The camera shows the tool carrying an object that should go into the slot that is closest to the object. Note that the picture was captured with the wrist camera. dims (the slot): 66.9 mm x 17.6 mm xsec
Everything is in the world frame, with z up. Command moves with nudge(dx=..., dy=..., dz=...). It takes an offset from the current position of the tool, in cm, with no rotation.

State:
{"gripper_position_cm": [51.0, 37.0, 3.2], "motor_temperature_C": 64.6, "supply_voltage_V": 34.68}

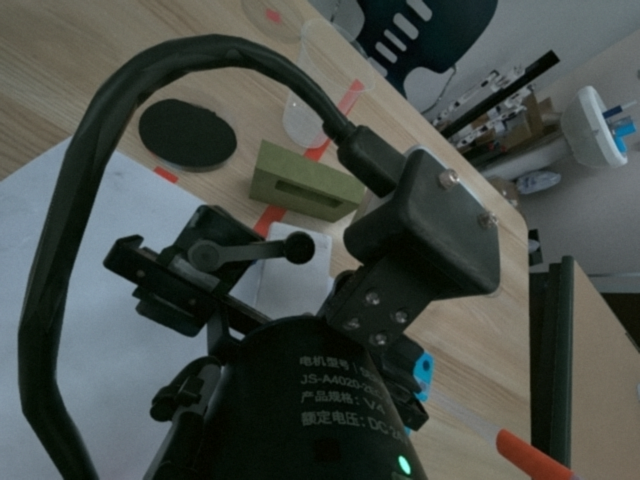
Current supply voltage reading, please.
34.68 V
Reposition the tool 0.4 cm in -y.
nudge(dx=0.0, dy=-0.4, dz=0.0)
